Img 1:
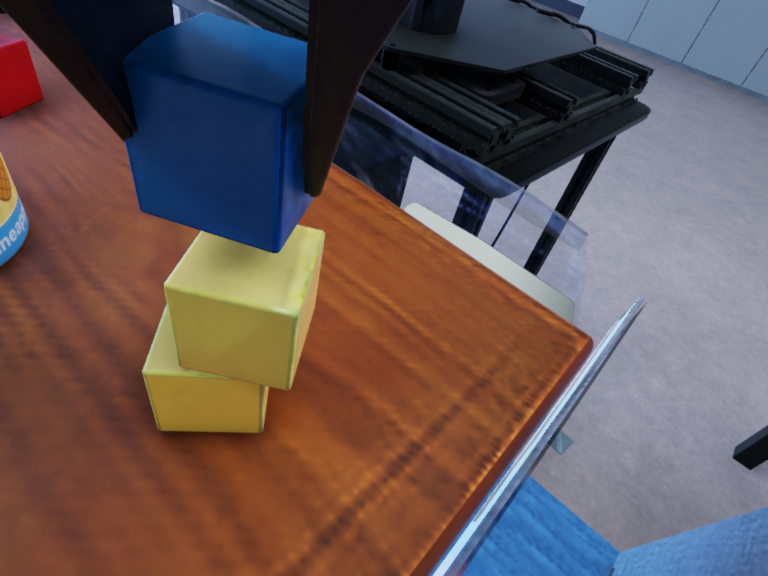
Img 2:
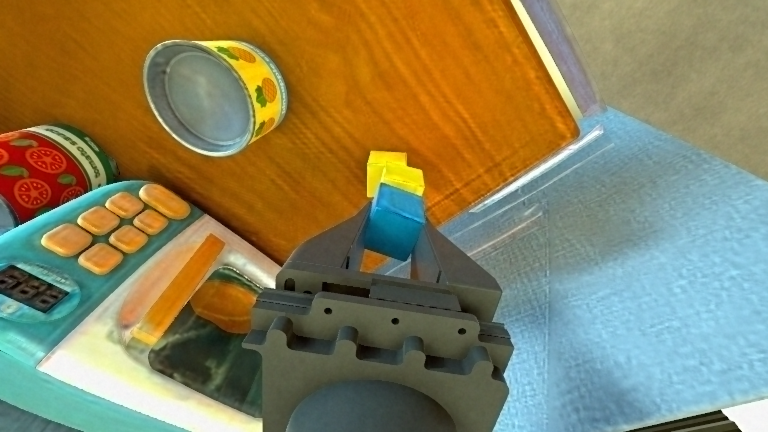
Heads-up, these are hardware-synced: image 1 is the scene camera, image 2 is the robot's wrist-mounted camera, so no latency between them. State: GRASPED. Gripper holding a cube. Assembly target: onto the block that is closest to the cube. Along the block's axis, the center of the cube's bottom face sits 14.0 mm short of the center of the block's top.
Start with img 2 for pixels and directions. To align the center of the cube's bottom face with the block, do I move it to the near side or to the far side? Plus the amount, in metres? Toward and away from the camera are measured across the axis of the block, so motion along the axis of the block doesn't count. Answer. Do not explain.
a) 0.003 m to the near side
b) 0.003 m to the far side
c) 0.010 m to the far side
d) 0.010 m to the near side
b
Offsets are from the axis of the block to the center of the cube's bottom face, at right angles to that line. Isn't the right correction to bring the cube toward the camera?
No
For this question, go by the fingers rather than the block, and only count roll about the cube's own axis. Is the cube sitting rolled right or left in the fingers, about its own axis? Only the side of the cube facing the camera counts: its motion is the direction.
right
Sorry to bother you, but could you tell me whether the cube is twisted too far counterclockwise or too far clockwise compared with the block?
Clockwise
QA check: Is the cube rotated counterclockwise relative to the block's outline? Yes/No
No
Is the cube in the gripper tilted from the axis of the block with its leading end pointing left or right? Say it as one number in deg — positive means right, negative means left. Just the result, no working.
0
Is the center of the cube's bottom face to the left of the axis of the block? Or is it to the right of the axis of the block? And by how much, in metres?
0.002 m left
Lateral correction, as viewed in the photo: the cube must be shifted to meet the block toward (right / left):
Right
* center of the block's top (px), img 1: (252, 254)
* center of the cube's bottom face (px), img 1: (242, 195)
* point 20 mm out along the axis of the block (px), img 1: (252, 180)
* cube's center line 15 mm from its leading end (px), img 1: (240, 130)
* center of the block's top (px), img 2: (398, 202)
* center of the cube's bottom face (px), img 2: (394, 208)
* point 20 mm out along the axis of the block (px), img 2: (397, 217)
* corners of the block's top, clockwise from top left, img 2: (382, 176), (425, 186), (412, 225), (372, 216)
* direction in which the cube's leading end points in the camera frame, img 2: [0.07, -0.54, 0.84]
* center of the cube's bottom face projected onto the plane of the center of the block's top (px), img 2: (394, 197)
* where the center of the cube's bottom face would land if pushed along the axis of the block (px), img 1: (243, 245)
